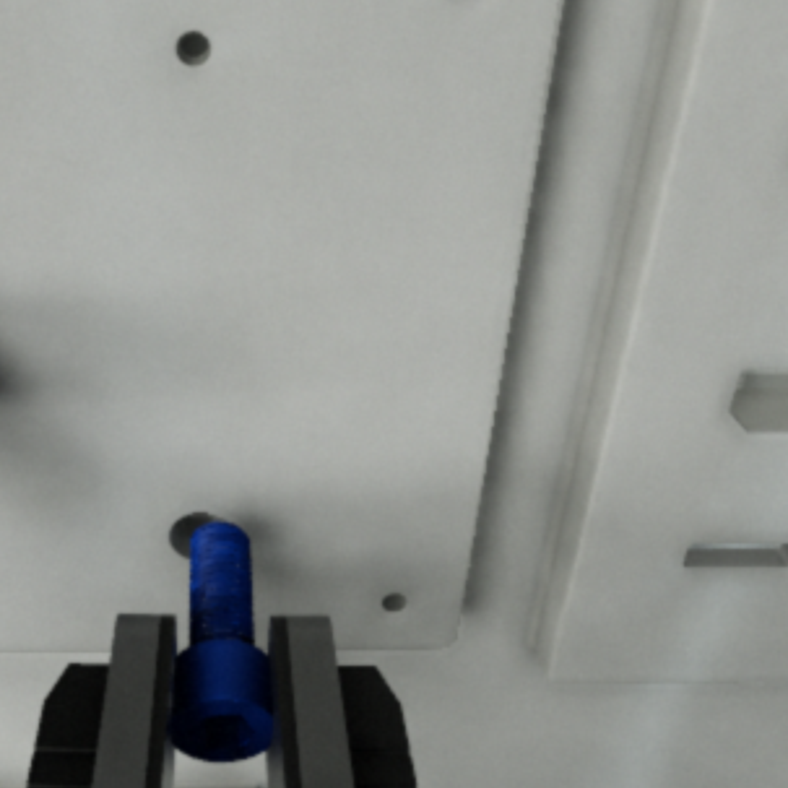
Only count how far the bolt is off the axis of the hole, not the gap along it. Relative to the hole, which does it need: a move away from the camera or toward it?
away

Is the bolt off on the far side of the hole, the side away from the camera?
No

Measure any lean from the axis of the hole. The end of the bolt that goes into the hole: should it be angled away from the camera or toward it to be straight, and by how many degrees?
Away from the camera, 6°

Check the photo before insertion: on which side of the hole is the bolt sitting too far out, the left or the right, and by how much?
The right, 3 mm

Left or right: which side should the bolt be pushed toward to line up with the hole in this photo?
left
